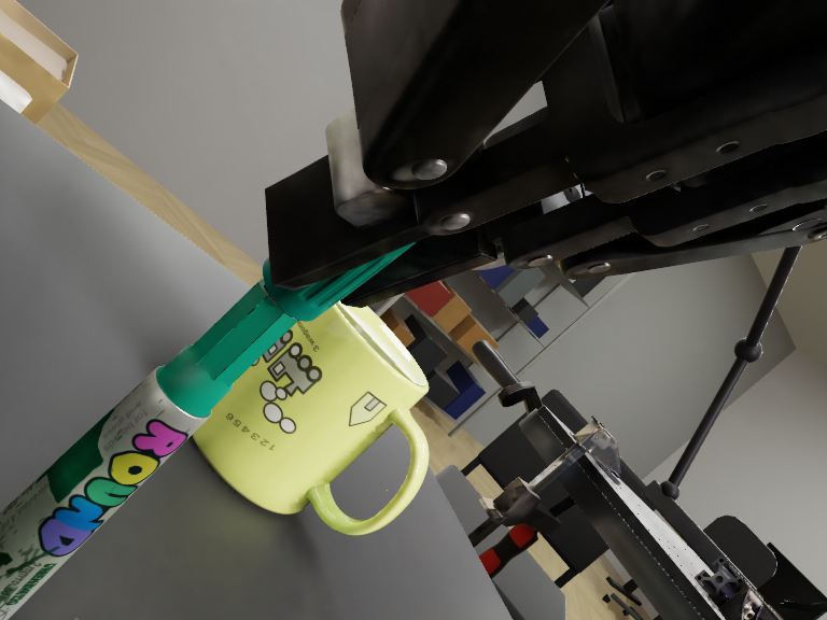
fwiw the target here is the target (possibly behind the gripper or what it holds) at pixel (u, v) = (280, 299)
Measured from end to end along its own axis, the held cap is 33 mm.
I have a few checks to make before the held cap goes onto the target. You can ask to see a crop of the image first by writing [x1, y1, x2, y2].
[230, 230, 340, 340]
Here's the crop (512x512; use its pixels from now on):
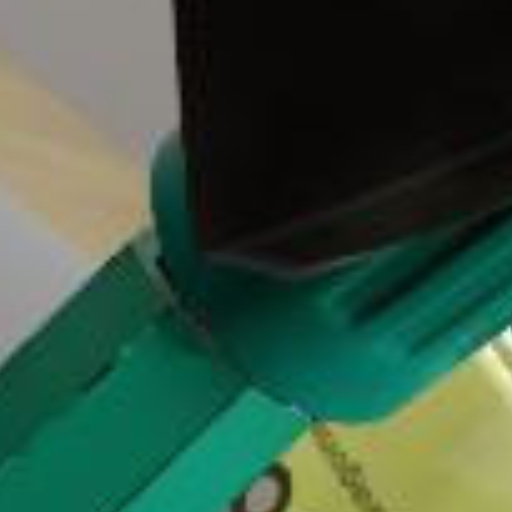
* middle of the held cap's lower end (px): [287, 270]
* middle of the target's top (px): [231, 323]
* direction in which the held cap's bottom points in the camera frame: [-0.76, 0.48, 0.43]
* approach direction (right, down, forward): [-0.73, 0.68, 0.10]
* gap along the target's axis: 4 mm
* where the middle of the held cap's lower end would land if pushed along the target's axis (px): [233, 322]
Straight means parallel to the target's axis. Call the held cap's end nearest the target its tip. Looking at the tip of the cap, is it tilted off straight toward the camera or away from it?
Away
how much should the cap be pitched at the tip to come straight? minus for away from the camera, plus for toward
+21.1°
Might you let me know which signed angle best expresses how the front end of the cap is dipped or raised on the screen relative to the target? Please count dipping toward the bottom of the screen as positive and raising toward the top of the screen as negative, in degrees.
-6.5°
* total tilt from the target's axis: 22.0 deg
